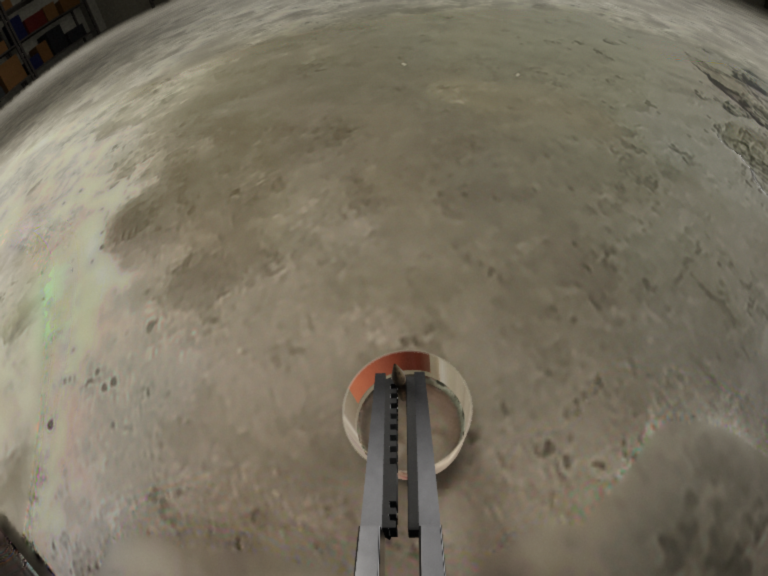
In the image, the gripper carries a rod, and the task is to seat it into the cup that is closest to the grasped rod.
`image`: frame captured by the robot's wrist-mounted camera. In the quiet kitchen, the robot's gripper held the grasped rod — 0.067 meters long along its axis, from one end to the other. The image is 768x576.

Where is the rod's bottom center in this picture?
[404, 396]
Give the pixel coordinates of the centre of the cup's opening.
[406, 407]
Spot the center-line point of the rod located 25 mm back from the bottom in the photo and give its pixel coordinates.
[402, 388]
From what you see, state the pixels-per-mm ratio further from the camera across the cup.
2.1
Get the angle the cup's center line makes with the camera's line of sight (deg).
18
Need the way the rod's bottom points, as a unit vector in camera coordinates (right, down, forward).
[0.09, 0.41, 0.91]
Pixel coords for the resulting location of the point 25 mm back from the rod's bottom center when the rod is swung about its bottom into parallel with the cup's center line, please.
[399, 375]
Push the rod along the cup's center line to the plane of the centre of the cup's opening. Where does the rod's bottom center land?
[404, 397]
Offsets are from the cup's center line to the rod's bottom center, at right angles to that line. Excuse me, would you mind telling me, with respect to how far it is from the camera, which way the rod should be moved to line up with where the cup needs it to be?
Nearer the camera
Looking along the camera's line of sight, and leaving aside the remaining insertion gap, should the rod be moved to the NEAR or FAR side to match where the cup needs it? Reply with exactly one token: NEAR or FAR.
NEAR
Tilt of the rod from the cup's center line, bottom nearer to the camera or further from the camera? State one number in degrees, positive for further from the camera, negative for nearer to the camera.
12
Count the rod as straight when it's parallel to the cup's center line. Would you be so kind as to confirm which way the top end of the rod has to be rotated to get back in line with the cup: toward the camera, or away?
Away
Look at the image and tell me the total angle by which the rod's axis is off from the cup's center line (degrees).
12
